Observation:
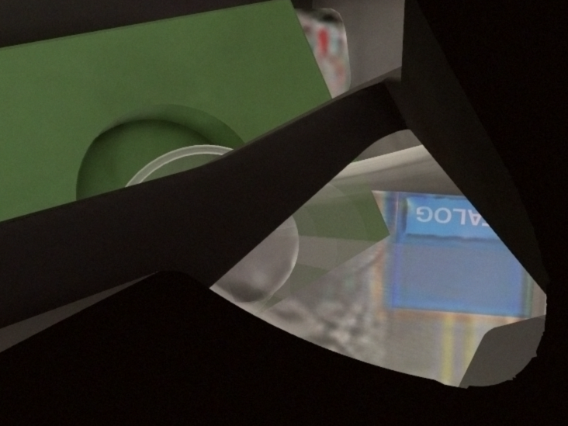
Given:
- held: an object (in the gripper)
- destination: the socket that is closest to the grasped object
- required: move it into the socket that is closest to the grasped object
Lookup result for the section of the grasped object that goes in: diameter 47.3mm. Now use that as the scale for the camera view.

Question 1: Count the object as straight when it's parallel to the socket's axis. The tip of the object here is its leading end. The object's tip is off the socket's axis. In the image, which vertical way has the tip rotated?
Up
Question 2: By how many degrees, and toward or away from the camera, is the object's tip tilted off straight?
7 degrees, away from the camera.
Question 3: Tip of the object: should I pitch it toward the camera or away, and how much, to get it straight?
Toward, 7°
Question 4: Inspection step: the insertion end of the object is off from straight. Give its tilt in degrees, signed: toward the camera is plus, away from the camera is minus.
-7°
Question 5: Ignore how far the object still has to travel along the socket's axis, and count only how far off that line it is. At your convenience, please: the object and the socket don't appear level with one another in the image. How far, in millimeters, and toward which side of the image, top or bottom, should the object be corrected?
Toward the top, 14 mm
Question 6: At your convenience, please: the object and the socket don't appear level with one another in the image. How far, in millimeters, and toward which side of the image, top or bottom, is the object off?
Toward the bottom, 14 mm
